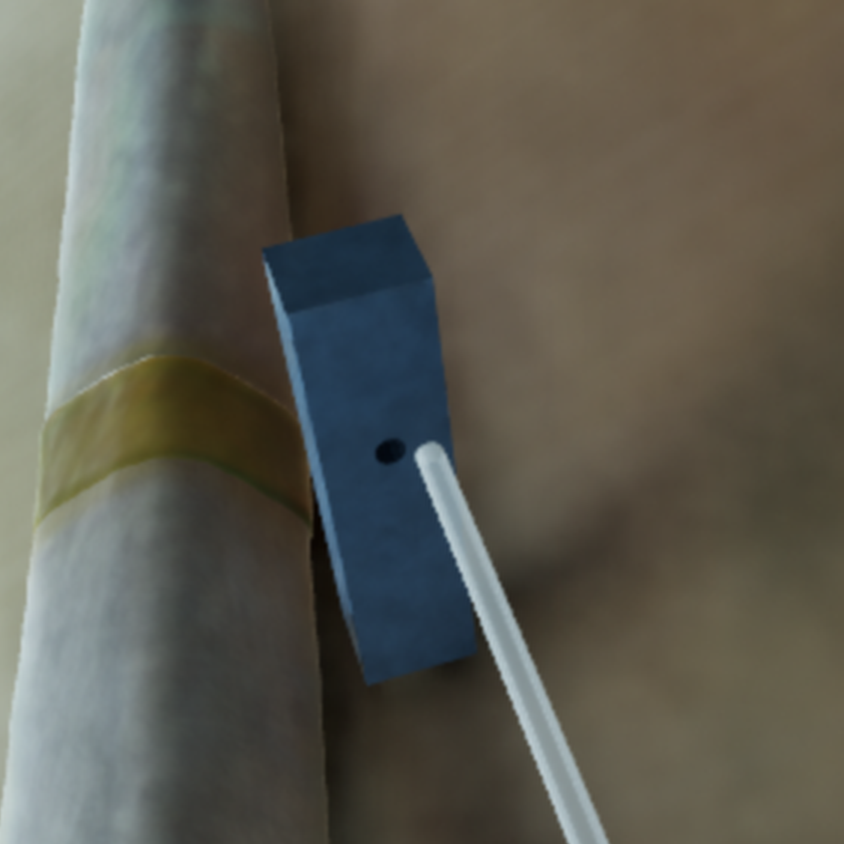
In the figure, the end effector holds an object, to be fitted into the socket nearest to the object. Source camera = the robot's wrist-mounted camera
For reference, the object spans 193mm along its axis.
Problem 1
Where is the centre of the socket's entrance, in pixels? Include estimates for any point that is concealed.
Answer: [390, 451]
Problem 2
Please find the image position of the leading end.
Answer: [429, 453]
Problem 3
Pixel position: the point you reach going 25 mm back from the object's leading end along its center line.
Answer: [463, 536]
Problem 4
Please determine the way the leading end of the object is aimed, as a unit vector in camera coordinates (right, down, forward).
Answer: [-0.28, -0.71, 0.65]
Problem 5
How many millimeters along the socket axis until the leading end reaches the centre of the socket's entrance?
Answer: 1.2 mm
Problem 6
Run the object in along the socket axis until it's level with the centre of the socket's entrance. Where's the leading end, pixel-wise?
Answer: [428, 449]
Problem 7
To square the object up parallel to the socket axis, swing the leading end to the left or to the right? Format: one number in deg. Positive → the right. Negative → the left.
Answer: -1
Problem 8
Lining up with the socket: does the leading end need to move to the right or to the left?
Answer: Left
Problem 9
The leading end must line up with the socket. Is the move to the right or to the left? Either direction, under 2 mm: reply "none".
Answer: Left
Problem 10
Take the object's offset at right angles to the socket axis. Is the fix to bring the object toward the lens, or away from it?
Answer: Toward the lens, 3.7 mm.
